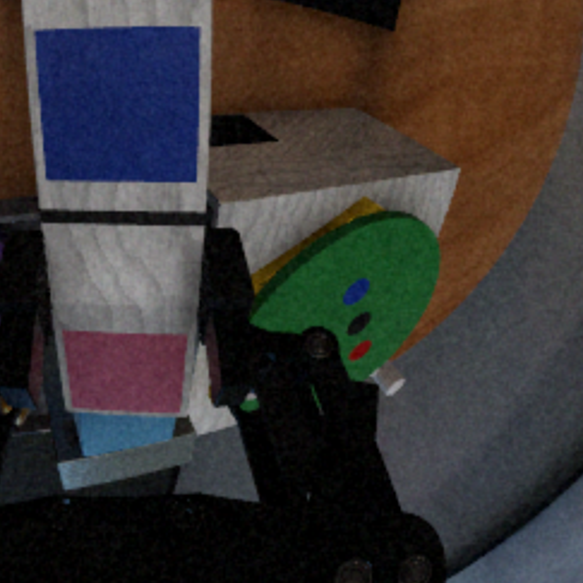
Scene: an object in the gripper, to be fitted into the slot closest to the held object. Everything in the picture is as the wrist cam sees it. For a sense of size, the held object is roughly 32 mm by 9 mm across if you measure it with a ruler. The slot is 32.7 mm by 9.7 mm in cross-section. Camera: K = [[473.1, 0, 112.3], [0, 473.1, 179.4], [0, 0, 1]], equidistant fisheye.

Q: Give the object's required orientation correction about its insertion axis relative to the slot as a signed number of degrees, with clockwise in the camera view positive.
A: -19.5°

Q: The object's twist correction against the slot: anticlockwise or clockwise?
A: The twist correction is anticlockwise.

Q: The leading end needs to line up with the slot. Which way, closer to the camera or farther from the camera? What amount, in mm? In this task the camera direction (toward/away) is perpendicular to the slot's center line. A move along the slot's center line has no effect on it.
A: 20.1 mm farther

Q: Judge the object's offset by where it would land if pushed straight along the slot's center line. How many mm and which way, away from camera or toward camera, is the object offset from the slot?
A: 20.1 mm toward the camera.

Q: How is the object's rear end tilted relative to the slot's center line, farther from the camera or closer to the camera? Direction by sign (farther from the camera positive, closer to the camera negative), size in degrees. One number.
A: 4.4

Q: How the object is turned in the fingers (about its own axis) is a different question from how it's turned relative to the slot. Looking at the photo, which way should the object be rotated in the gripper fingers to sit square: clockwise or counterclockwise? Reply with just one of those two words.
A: counterclockwise

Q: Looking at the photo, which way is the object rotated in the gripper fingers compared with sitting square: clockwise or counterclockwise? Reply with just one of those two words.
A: clockwise
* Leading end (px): (127, 403)
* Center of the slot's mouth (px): (117, 423)
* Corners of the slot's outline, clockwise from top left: (70, 421), (157, 403), (165, 424), (75, 443)
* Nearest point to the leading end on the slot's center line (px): (115, 349)
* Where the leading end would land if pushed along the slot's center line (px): (127, 471)
